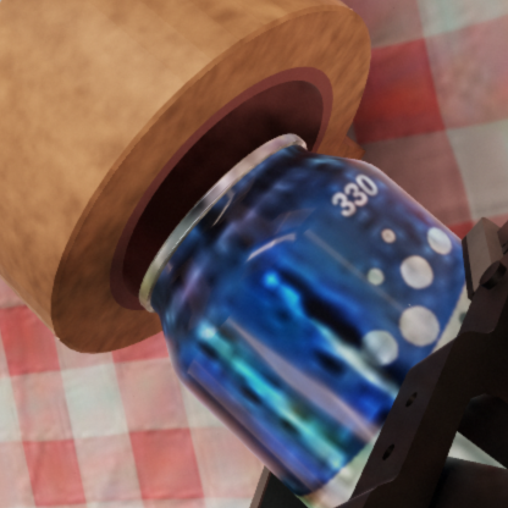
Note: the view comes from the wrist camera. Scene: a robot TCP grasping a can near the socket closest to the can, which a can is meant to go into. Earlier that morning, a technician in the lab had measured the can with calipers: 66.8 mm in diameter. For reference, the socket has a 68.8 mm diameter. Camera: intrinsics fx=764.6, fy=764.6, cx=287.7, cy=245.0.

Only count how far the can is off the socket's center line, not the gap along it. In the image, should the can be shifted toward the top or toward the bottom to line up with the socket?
Toward the top

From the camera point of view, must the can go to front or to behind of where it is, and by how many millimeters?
To behind, 9.5 mm

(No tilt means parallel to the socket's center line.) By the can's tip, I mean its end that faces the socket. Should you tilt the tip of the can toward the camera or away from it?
away

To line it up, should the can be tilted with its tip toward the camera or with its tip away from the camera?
Tilt it 7° with its tip away from the camera.
